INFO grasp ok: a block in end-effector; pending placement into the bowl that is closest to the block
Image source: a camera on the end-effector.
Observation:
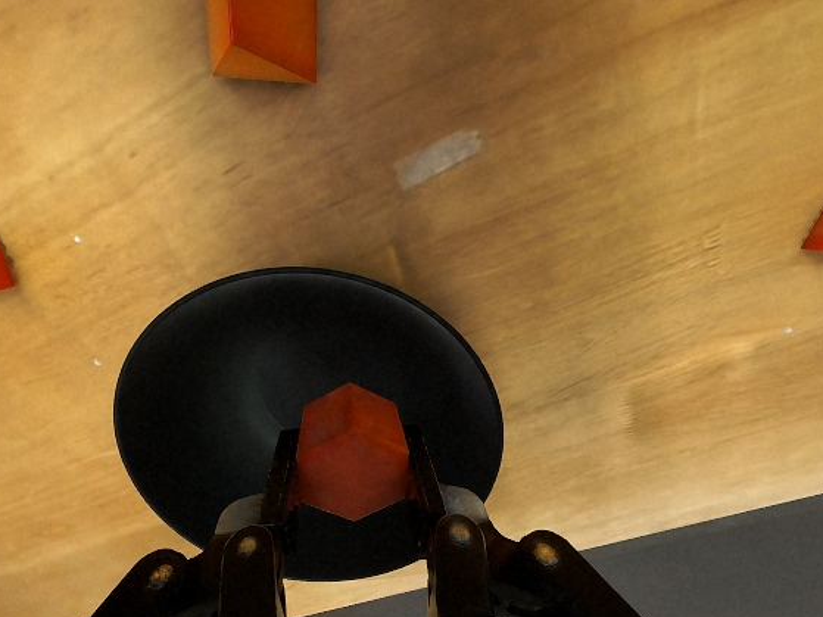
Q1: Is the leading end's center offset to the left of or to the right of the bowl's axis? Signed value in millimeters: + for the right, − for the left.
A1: 14.9
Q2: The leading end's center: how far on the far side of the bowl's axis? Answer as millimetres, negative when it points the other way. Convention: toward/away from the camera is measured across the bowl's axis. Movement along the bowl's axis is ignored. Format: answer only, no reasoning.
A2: -28.0
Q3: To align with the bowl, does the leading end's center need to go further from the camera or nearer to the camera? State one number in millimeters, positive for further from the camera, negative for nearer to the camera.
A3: 28.0
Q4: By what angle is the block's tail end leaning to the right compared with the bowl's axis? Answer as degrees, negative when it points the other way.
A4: 4
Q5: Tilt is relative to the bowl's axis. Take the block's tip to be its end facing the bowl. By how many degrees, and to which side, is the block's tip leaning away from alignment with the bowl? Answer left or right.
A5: 4 degrees, left
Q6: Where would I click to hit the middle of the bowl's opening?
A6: x=309, y=461
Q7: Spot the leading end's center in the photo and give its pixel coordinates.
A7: x=350, y=424
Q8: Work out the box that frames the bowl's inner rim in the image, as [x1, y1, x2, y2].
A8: [118, 275, 499, 579]
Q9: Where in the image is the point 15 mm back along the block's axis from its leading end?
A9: x=351, y=450
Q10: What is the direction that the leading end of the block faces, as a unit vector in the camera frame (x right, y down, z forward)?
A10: [-0.05, -0.42, 0.91]
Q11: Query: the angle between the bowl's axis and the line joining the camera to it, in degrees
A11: 43
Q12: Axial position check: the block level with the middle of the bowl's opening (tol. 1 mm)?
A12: No
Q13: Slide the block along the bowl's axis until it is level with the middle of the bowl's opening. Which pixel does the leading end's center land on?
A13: x=351, y=414
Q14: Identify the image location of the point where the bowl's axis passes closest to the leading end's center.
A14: x=306, y=473
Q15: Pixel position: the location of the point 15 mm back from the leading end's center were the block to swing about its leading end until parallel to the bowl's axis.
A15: x=348, y=450
